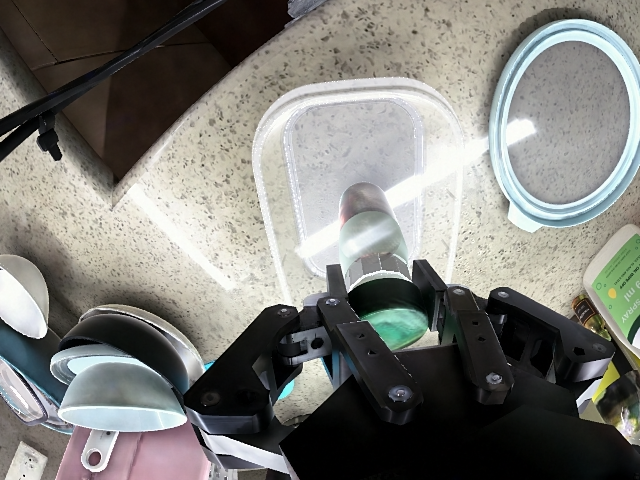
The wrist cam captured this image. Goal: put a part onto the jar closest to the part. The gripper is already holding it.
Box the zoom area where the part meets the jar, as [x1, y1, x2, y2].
[300, 230, 440, 370]
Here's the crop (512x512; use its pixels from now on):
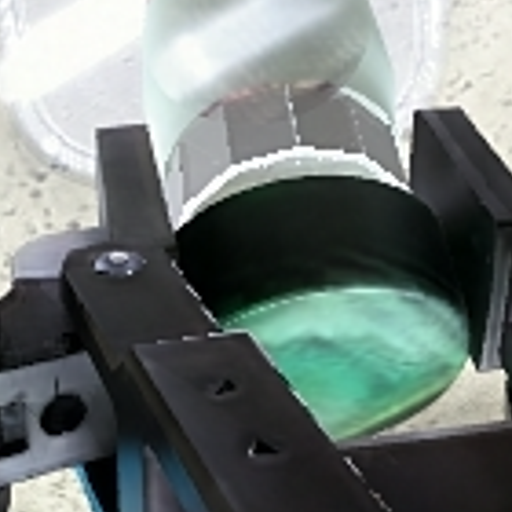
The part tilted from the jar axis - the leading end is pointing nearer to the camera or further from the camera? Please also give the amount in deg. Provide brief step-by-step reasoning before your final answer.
Leading end at (298, 273)
10 mm back along its center line: (310, 333)
If it were straight, that would be at (307, 326)
The difference has a component of 7.7 px further from the camera
At about 5.04 px/mm, that's 7.7 / 5.04 = 1.5 mm
Its back end leans asin(1.5 / 10) = 9° that way, so its leading end points nearer to the camera
Answer: nearer, 9°
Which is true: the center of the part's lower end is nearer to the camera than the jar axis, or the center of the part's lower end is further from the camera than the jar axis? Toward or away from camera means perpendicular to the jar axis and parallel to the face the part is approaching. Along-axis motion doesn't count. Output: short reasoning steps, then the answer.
Leading end at (298, 273), jar at (296, 245)
Gap along the axis ≈ 8.5 mm
Pushed straight on, it lands at (290, 231)
Its miss has a component of 15.0 px nearer to the camera
Scale that way ≈ 5.04 px/mm
Offset = 15.0 / 5.04 = 3.0 mm
Answer: nearer
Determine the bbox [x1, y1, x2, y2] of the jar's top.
[172, 147, 418, 329]
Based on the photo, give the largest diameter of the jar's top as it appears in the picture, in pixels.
249 px
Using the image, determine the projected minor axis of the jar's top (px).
177 px
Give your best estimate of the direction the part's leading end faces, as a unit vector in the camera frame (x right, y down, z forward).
[-0.04, -0.67, 0.74]
